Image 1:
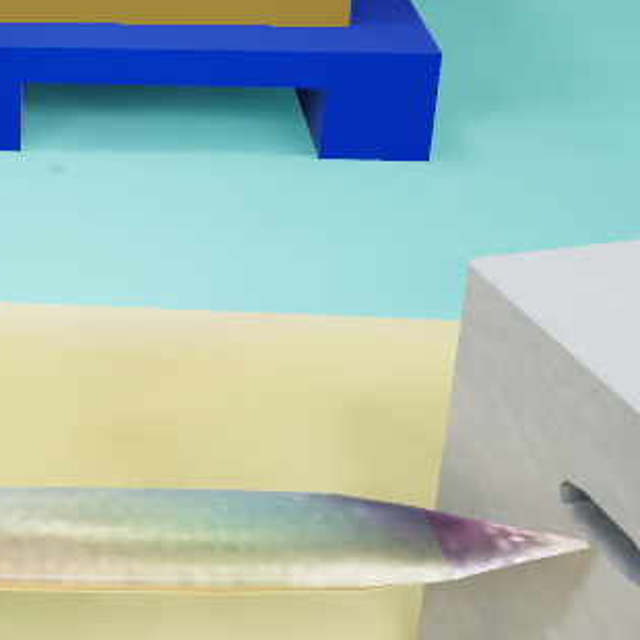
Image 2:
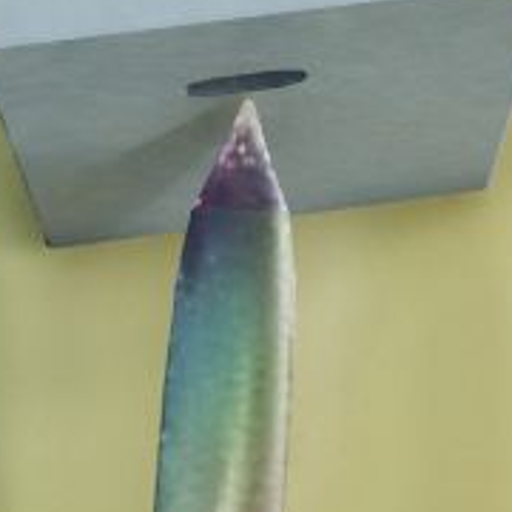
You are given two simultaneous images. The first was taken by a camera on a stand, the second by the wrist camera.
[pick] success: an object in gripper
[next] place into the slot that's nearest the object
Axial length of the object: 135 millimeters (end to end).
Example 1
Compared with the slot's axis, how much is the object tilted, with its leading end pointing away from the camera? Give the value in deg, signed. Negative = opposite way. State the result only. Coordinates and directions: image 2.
1

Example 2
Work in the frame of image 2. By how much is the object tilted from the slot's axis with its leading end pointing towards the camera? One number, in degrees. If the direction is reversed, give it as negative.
-1

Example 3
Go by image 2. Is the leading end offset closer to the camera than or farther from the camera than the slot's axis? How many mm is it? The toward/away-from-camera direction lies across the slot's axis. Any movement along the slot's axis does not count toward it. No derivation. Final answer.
farther, 1.0 mm

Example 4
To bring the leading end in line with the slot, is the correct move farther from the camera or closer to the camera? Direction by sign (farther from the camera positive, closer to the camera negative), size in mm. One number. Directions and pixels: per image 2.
-1.0

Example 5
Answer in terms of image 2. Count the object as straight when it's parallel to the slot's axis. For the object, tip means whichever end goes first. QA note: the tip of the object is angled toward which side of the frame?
Right
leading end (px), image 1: [587, 544]
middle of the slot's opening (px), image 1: [604, 533]
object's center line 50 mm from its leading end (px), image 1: [84, 536]
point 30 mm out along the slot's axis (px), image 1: [320, 572]
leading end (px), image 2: [248, 99]
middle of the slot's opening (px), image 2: [245, 83]
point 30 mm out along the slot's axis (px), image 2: [284, 311]
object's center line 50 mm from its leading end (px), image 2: [219, 492]
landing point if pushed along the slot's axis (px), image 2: [246, 87]
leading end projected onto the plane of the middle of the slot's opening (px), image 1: [603, 542]
